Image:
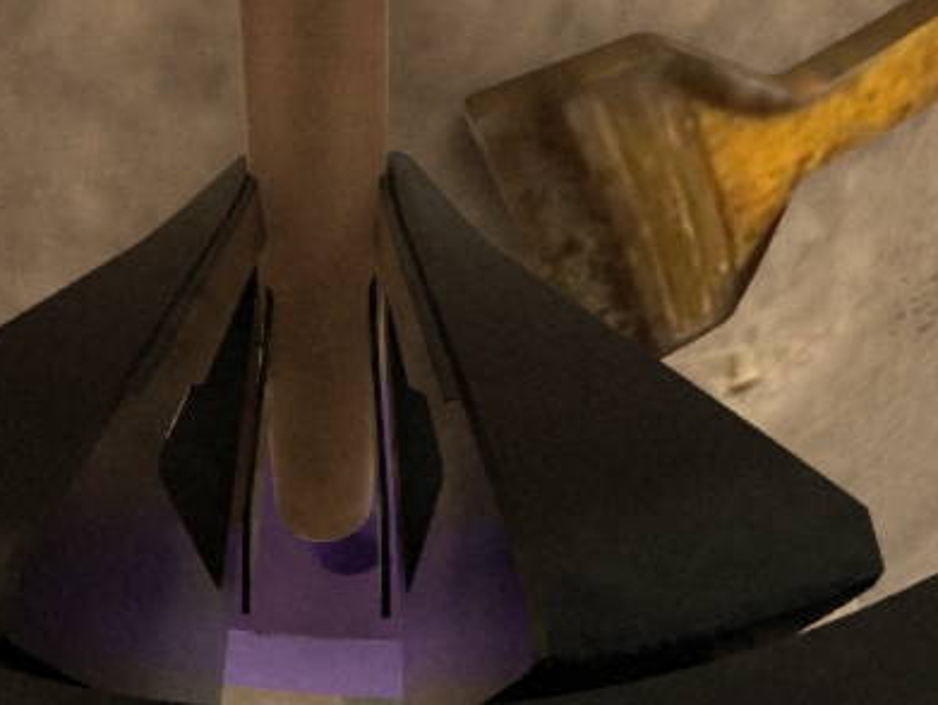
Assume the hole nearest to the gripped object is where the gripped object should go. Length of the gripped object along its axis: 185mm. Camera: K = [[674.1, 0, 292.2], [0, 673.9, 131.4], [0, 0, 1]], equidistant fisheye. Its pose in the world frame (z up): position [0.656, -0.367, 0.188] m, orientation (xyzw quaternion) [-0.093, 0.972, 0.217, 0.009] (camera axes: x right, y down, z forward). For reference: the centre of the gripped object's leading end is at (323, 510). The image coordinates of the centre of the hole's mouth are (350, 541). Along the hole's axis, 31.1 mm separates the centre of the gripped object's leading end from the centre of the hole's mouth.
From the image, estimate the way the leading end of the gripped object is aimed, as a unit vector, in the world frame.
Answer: [-0.21, 0.98, 0.05]
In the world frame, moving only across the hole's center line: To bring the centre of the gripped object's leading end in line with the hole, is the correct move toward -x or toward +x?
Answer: -x
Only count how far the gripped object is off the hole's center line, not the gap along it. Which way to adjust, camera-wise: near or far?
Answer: Far.
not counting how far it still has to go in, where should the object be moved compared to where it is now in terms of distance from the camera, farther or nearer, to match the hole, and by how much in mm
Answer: farther, 9.7 mm
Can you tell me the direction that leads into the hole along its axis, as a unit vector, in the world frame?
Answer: [-0.34, 0.94, 0.00]
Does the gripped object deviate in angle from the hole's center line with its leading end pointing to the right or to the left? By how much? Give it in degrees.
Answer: 8° left
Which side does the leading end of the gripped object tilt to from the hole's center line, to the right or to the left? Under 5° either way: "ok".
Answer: left
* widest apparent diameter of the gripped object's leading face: 90 px
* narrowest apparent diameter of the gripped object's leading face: 68 px
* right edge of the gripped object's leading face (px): (367, 503)
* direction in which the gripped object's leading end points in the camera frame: [0.03, 0.93, 0.38]
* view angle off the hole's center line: 31°
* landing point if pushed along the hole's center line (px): (340, 577)
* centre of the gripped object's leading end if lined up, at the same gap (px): (335, 469)
